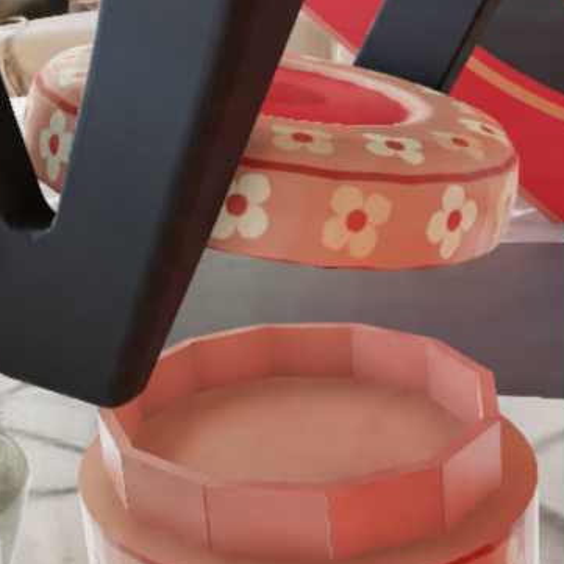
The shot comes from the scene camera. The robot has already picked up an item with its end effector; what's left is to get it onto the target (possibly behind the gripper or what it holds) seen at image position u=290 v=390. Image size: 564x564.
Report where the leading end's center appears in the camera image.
(255, 173)

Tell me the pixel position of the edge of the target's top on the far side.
(283, 321)

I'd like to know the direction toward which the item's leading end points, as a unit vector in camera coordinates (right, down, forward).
[-0.12, 0.92, 0.37]

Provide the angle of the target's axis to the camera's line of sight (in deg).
65.1 deg

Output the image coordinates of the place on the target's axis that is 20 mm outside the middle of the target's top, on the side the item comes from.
(275, 199)

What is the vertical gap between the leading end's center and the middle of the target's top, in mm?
22.7 mm

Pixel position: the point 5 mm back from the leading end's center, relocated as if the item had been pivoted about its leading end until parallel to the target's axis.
(251, 122)

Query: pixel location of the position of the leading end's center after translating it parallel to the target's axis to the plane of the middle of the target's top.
(273, 390)

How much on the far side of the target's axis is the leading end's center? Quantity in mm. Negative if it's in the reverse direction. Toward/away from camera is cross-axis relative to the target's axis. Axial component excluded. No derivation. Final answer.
0.3

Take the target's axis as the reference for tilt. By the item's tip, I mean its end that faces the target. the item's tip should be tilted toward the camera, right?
yes

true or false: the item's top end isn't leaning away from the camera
true

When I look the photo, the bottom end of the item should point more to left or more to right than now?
right

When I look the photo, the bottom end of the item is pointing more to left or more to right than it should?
left
